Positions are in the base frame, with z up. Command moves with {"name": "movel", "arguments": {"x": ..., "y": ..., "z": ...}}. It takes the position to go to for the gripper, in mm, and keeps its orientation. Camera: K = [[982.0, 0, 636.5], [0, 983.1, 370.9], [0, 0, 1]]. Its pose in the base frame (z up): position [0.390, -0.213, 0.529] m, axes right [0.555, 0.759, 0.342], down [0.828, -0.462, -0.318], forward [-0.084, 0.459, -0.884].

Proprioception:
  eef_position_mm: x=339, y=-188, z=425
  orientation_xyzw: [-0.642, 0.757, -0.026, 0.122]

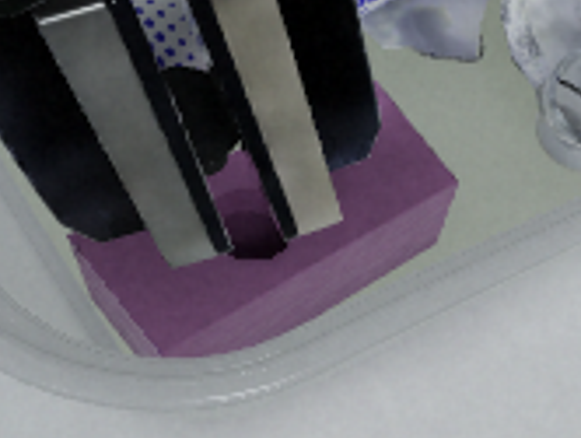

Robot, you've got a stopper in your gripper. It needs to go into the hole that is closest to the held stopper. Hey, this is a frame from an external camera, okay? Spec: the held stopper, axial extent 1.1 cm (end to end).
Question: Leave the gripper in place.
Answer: {"name": "movel", "arguments": {"x": 339, "y": -188, "z": 425}}

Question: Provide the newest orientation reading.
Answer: [-0.642, 0.757, -0.026, 0.122]
